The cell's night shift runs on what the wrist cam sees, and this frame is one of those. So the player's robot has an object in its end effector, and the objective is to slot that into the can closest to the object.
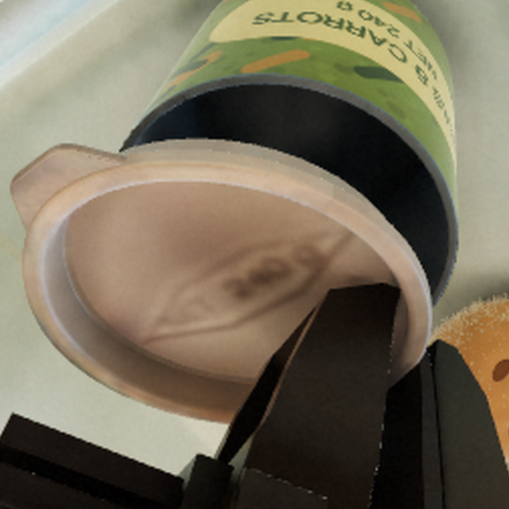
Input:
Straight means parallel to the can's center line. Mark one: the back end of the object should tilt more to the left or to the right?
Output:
left
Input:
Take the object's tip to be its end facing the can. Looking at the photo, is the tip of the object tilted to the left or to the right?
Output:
To the left.
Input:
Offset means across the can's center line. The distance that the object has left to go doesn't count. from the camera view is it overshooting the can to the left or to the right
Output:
to the left
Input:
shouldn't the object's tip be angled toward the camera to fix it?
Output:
no
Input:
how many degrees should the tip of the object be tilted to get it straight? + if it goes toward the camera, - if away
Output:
-8°
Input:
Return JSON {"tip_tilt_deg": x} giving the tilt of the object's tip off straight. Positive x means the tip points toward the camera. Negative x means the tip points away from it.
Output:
{"tip_tilt_deg": 8}
